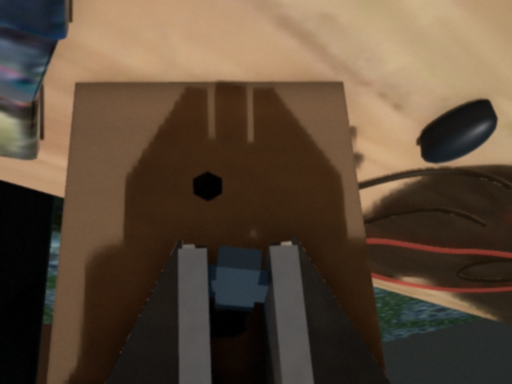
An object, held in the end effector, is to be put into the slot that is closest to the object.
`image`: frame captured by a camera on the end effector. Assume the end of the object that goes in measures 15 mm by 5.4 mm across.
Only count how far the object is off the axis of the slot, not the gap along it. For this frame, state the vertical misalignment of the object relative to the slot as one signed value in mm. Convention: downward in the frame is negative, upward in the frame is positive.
+3 mm
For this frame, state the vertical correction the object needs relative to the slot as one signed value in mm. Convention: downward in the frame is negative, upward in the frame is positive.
-3 mm
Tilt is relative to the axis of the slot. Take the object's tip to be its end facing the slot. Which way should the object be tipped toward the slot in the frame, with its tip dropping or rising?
rising
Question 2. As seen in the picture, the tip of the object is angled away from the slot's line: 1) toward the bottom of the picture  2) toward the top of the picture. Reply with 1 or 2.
1
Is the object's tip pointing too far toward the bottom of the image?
Yes
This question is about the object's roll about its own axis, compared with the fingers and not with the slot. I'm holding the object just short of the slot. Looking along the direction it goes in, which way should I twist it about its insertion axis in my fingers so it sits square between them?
Counterclockwise
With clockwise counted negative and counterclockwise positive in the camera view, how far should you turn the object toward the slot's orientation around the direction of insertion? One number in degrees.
+8°
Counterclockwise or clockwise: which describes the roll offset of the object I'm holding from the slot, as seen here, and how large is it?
Clockwise, 8°.
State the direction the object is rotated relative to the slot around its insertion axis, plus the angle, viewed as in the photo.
clockwise, 8°
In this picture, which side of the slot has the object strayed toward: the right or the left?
It has strayed toward the right.
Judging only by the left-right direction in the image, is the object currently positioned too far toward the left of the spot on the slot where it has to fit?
No
